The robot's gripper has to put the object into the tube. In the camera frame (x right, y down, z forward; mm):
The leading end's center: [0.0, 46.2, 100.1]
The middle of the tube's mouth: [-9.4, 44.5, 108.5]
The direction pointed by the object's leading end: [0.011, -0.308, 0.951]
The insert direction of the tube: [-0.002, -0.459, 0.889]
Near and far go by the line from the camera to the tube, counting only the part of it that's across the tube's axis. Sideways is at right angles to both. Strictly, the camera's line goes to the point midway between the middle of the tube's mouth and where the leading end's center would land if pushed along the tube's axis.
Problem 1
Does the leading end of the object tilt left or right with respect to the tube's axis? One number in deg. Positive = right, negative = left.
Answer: 1

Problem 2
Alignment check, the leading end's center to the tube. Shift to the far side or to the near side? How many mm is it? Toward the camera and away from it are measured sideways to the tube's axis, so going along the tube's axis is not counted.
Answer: far side, 2.8 mm

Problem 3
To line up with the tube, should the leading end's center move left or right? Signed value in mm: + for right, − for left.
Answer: -9.3

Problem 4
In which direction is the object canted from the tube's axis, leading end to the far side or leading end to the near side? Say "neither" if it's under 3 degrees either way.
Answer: far side
